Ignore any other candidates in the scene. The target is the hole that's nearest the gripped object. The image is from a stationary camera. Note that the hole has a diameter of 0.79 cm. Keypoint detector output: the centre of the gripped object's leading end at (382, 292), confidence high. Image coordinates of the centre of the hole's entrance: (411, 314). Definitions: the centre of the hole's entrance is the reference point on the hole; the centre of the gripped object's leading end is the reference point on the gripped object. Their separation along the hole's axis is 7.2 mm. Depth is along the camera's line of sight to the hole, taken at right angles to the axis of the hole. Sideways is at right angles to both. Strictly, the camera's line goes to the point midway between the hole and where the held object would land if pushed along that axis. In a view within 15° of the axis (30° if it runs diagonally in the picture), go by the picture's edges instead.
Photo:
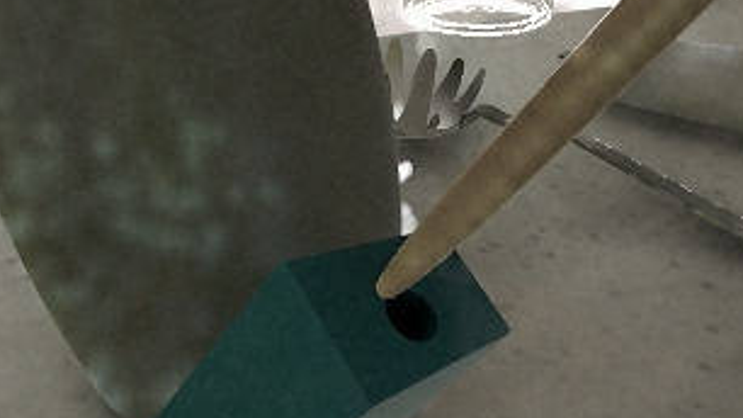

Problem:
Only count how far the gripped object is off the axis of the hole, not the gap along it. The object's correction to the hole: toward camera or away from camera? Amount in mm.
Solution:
Away from camera, 9.1 mm.

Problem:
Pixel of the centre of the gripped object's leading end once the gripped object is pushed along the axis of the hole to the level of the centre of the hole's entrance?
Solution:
(349, 327)

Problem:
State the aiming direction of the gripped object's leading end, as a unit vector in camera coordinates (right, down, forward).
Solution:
[-0.65, 0.63, 0.43]

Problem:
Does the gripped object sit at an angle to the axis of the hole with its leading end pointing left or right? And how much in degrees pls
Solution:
0°

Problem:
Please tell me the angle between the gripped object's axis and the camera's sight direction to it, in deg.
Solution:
49

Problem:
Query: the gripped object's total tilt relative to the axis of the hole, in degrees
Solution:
1
